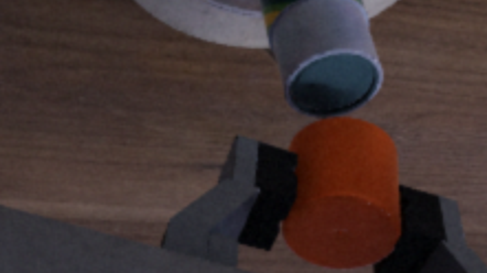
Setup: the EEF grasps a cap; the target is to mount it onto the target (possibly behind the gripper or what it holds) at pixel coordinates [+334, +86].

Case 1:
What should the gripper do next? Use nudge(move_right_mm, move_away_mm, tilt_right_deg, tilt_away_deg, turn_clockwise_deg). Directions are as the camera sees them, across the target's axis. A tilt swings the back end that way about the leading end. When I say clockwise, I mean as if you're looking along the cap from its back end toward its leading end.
nudge(2.7, -11.2, 12, 10, 0)
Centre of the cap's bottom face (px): [342, 156]
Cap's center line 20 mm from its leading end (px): [340, 220]
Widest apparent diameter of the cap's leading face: 110 px
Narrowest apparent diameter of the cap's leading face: 76 px
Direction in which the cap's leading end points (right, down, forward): [0.07, -0.68, 0.73]
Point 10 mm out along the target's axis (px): [342, 117]
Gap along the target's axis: 13 mm
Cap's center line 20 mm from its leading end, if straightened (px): [361, 226]
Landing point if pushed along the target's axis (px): [331, 116]
